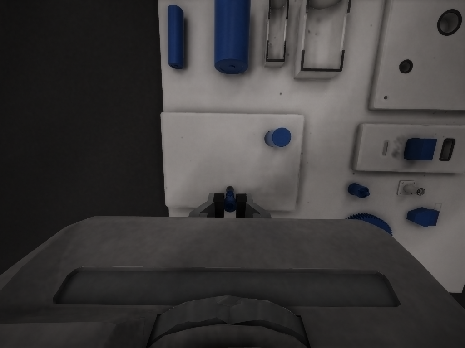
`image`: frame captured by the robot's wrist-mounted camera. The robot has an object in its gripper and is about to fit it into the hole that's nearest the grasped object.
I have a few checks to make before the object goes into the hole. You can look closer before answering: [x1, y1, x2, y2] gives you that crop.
[160, 150, 260, 250]
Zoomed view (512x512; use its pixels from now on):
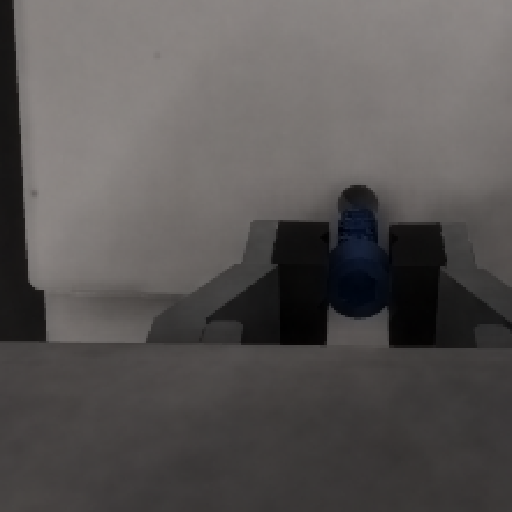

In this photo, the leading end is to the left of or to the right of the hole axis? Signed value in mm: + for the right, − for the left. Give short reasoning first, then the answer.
Leading end at (358, 223), hole at (358, 205)
Gap along the axis ≈ 6.4 mm
Pushed straight in, it lands at (359, 214)
Its miss has a component of 2.9 px to the right
Scale that way ≈ 4.5 px/mm
Offset = 2.9 / 4.5 = 0.6 mm
=> 0.6

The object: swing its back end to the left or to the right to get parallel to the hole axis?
Left

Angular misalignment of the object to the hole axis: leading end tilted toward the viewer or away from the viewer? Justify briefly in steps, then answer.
If it were straight, the object would be seen about 18° from end-on
It's seen about 25° from end-on
Its back end leans 25 - 18 = 7° away from the viewer, so its leading end points toward the viewer
=> Toward

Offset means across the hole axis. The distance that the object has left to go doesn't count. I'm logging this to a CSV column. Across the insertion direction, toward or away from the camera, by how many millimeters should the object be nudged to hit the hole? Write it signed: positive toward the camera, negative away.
2.1

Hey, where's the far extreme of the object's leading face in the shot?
(355, 240)

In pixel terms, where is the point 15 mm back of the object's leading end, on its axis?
(358, 255)

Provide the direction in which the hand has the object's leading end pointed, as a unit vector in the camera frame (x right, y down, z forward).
[-0.02, -0.31, 0.95]

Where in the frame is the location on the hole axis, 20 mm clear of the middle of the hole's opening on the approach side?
(353, 233)

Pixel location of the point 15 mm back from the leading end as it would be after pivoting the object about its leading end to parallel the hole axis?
(354, 246)
